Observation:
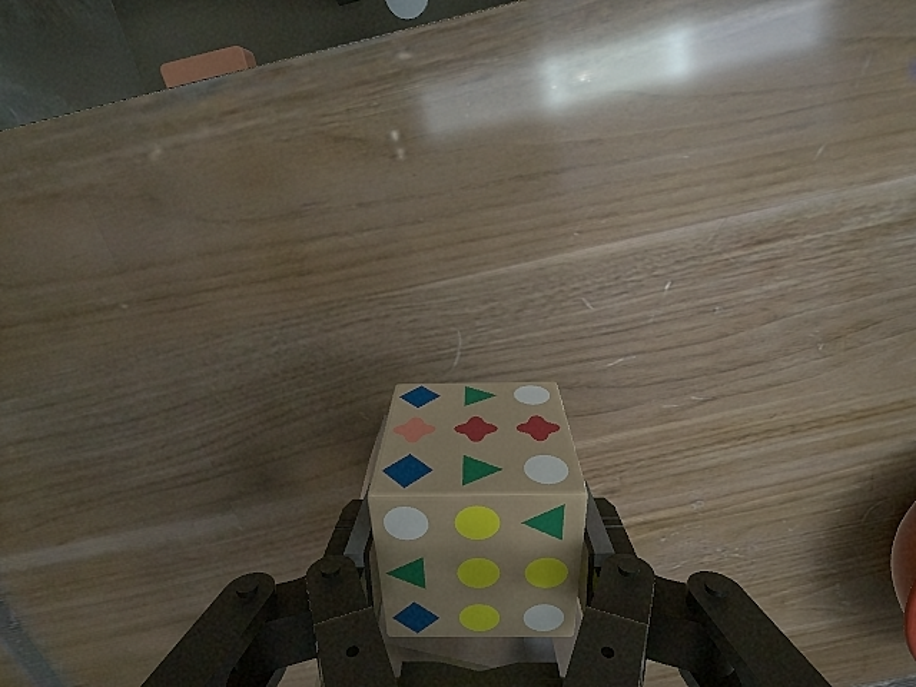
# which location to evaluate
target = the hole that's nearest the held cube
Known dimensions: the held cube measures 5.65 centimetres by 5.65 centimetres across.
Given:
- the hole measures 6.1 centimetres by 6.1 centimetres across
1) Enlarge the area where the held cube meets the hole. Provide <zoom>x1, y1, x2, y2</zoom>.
<zoom>260, 257, 690, 687</zoom>
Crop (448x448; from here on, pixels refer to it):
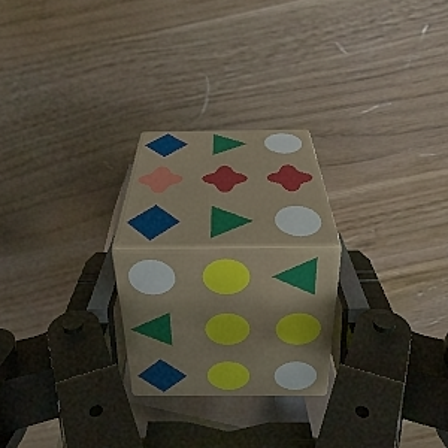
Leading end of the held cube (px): (227, 317)
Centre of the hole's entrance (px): (215, 341)
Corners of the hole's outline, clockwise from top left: (140, 263), (283, 300), (314, 443), (120, 400)
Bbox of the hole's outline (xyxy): [120, 263, 314, 443]
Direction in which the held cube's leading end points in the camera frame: [0.03, 0.90, 0.44]
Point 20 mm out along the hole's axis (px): (235, 298)
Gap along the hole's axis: 0.0149 m
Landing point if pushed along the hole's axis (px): (213, 350)
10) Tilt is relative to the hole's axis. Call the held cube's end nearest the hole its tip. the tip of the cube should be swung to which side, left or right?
left
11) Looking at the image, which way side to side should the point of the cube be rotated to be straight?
Left
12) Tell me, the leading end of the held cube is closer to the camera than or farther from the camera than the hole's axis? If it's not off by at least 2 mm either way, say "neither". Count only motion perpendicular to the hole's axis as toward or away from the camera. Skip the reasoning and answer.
Closer
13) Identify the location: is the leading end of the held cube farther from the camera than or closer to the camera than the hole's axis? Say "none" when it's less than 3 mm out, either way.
Closer
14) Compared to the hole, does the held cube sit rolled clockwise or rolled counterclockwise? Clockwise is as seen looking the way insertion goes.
Clockwise
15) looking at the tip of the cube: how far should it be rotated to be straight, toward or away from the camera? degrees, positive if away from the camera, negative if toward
-13°
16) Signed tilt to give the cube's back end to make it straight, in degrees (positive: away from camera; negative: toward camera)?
+13°
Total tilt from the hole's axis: 21°
